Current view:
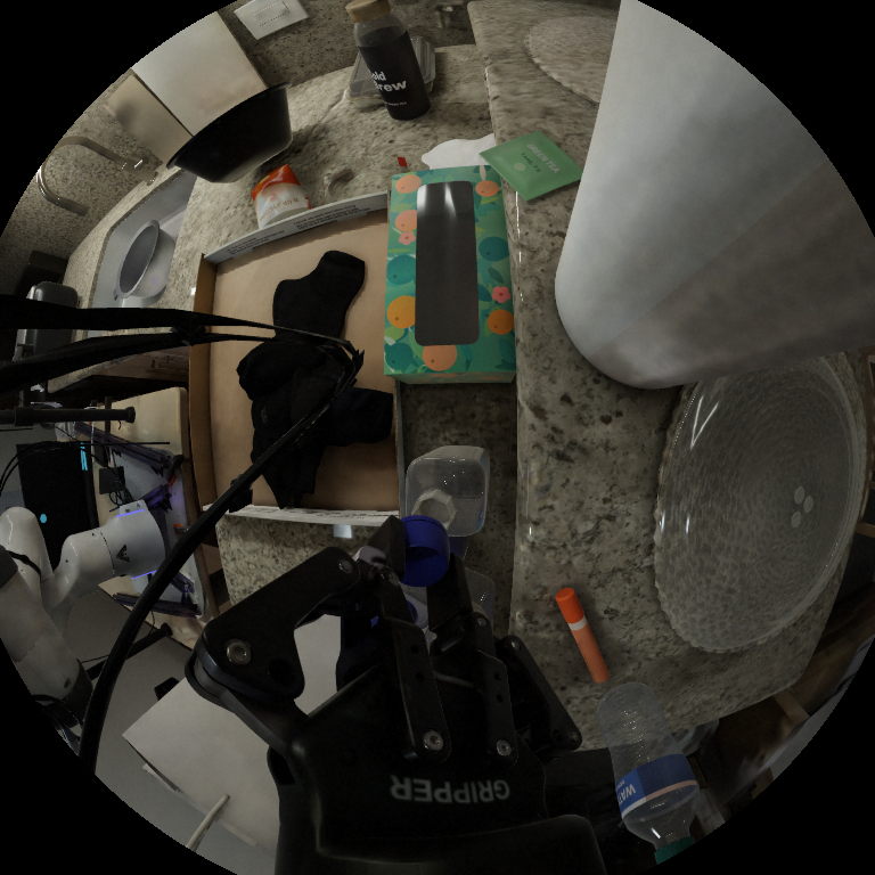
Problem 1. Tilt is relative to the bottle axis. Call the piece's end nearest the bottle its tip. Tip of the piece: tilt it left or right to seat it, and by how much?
Right by 15°
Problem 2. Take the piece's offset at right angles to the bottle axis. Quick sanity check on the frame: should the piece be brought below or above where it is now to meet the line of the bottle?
Above
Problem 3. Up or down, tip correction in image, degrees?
Down 16°
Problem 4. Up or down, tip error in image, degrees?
Up 16°
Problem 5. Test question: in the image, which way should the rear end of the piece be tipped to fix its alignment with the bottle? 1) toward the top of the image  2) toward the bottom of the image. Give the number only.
1
